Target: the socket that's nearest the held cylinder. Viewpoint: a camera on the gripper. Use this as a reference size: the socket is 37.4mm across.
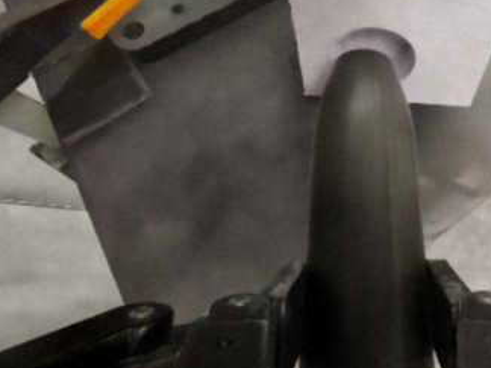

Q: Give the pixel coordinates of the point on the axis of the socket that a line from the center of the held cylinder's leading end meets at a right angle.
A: (372, 64)
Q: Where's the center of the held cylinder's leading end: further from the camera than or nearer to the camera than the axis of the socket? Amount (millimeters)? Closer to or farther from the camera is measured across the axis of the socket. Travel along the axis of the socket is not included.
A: further, 0.5 mm
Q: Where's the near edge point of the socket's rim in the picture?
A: (375, 27)
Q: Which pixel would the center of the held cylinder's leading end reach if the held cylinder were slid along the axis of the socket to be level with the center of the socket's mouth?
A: (363, 59)
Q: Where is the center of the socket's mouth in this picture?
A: (372, 59)
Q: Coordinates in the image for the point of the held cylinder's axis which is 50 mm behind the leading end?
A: (364, 180)
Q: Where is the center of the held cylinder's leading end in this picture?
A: (362, 63)
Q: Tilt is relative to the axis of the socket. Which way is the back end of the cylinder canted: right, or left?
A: It's canted right.
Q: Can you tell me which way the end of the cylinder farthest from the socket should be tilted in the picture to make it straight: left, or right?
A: Left
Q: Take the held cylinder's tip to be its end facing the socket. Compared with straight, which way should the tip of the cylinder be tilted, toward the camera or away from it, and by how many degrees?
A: Away from the camera, 8°
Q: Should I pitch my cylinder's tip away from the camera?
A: Yes.
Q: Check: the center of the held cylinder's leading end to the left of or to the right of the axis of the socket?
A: left
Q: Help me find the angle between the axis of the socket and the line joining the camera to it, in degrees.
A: 48 degrees
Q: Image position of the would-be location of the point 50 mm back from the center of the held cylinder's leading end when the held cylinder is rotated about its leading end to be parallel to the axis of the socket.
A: (352, 172)
